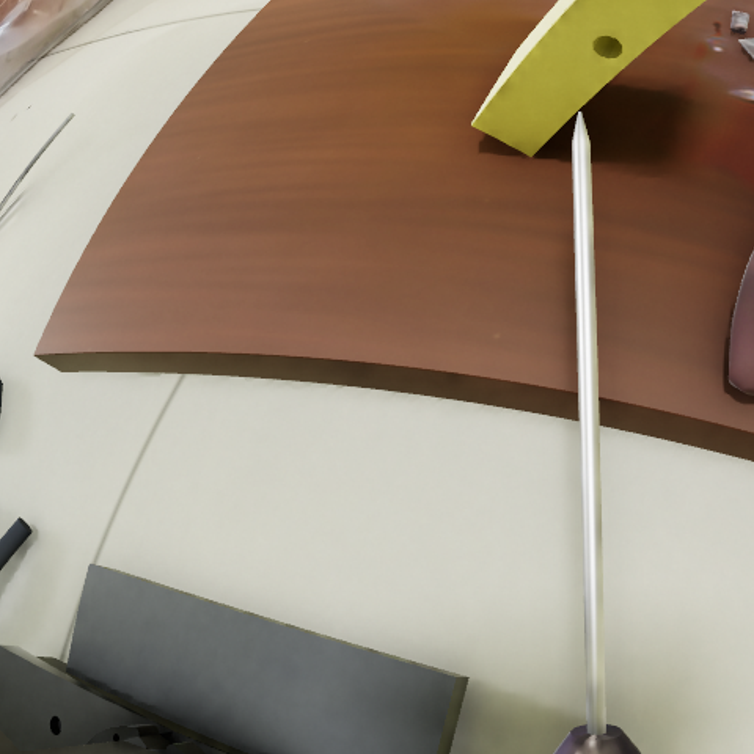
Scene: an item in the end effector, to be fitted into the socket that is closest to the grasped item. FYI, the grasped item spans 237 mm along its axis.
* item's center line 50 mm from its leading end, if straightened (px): [518, 251]
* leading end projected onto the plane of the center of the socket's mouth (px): [609, 52]
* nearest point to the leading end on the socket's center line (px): [577, 107]
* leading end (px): [579, 112]

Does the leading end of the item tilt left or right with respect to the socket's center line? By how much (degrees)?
left, 19°
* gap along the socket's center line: 31.5 mm

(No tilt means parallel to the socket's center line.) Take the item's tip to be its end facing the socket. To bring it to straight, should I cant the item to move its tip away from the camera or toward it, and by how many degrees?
Tip away from the camera, 8°

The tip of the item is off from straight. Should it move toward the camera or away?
away
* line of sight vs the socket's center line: 35°
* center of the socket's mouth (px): [607, 47]
